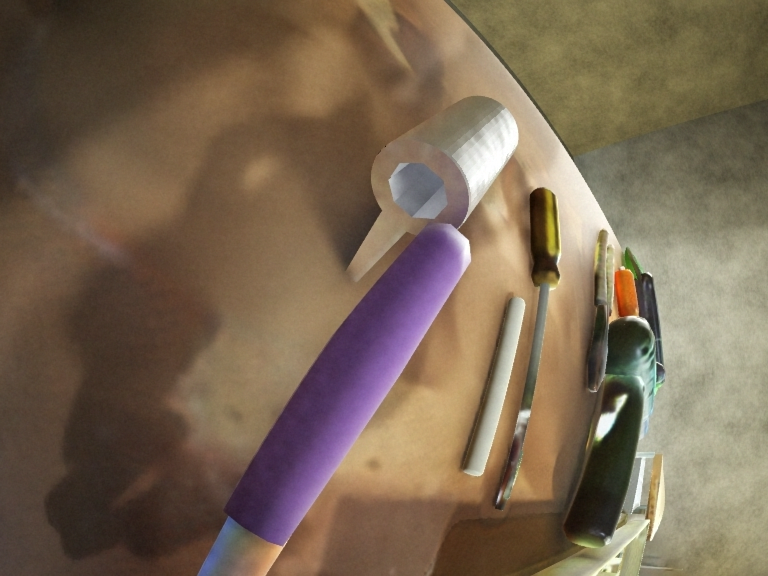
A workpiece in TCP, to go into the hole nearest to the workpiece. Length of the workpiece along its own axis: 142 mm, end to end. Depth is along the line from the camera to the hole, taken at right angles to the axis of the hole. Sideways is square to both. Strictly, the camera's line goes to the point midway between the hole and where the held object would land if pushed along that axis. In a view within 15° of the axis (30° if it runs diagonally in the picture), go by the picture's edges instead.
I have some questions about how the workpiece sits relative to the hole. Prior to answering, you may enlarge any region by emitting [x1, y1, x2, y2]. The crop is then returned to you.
[190, 130, 540, 480]
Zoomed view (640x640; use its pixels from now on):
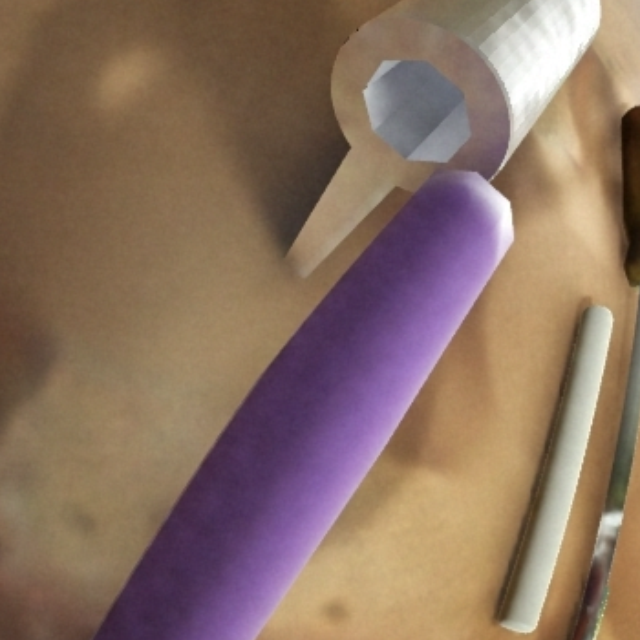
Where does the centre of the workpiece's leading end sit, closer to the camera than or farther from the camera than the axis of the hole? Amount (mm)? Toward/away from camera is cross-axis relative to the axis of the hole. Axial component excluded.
Farther, 2.1 mm
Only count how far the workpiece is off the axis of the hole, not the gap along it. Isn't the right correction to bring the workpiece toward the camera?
Yes
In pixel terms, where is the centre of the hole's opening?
(415, 112)
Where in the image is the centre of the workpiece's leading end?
(464, 214)
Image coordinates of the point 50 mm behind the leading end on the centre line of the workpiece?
(192, 578)
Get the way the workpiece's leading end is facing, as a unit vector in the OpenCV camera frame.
[0.50, -0.61, 0.61]
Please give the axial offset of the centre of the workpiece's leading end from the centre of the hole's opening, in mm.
5.9 mm
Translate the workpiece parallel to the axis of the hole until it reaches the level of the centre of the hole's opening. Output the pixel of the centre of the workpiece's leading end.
(483, 189)
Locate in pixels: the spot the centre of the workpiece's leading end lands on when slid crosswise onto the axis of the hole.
(392, 134)
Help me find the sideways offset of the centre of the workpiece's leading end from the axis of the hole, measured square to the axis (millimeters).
12.5 mm
